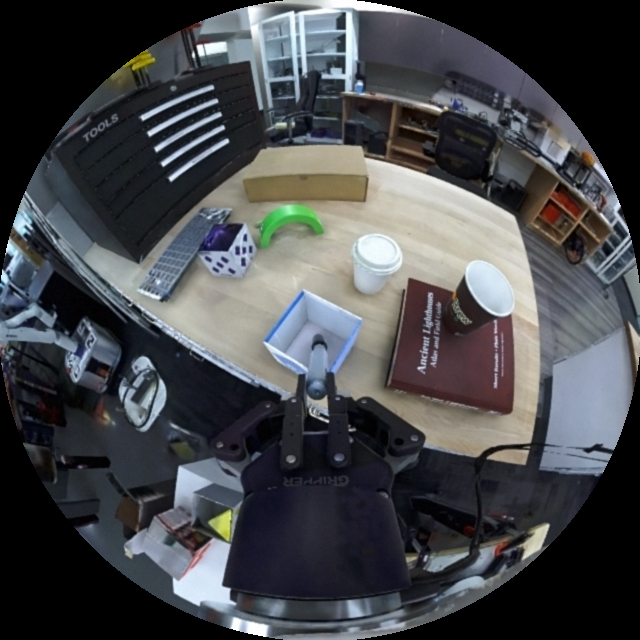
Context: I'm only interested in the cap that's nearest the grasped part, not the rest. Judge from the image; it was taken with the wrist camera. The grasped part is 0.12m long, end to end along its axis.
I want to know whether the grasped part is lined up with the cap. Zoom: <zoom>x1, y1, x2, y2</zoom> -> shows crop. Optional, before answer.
<zoom>260, 300, 360, 400</zoom>
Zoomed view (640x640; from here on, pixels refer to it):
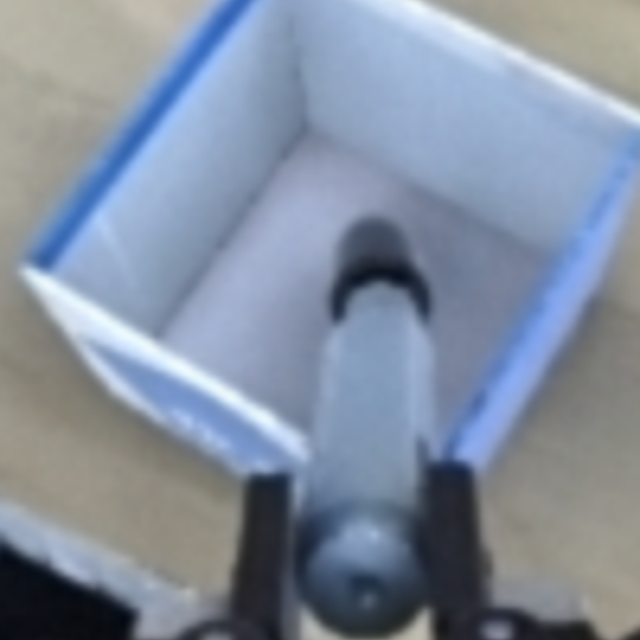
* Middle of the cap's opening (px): (380,304)
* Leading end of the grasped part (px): (380,317)
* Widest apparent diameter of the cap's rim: 81 px
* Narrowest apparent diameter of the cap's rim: 76 px
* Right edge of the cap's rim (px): (421,299)
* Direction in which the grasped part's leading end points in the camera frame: [0.02, -0.19, 0.98]
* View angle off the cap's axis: 20°
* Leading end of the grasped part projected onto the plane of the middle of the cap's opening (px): (379,304)
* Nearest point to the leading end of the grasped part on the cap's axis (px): (382,317)
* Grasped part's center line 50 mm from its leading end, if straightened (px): (391,411)
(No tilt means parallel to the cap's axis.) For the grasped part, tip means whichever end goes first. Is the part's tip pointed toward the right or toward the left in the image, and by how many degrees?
Toward the right, 3°
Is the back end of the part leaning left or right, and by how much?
Left, 3°
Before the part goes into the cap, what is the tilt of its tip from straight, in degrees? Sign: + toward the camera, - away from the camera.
-2°
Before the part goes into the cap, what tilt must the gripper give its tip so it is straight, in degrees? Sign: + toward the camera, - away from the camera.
+2°
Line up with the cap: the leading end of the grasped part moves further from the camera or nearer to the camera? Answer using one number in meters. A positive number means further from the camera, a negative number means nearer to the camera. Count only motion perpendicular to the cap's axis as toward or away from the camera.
0.000
